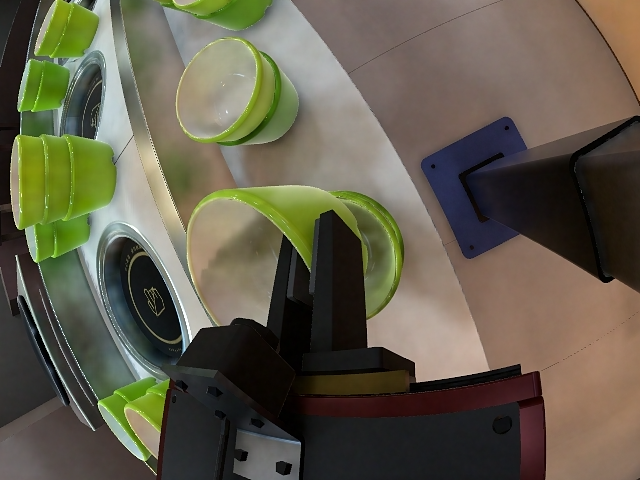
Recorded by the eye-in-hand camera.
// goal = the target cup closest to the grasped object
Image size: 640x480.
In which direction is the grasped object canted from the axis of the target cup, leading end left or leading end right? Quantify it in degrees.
11 degrees right
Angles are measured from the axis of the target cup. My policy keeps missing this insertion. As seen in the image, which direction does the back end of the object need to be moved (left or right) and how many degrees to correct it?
Right, 11 degrees
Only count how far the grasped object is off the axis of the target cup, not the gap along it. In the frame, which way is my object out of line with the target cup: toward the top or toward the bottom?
top
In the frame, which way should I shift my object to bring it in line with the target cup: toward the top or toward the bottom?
bottom
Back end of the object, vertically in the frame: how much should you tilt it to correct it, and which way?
10°, up
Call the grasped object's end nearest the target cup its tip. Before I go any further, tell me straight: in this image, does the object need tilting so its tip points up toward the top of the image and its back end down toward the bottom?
No
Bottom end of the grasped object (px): [309, 247]
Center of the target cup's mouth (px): [328, 264]
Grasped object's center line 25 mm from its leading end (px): [289, 260]
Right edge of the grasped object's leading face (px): [368, 257]
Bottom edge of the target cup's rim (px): [328, 323]
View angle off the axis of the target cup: 25 degrees
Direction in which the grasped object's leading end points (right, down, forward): [0.51, -0.33, 0.79]
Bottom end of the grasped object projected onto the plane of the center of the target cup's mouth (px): [316, 243]
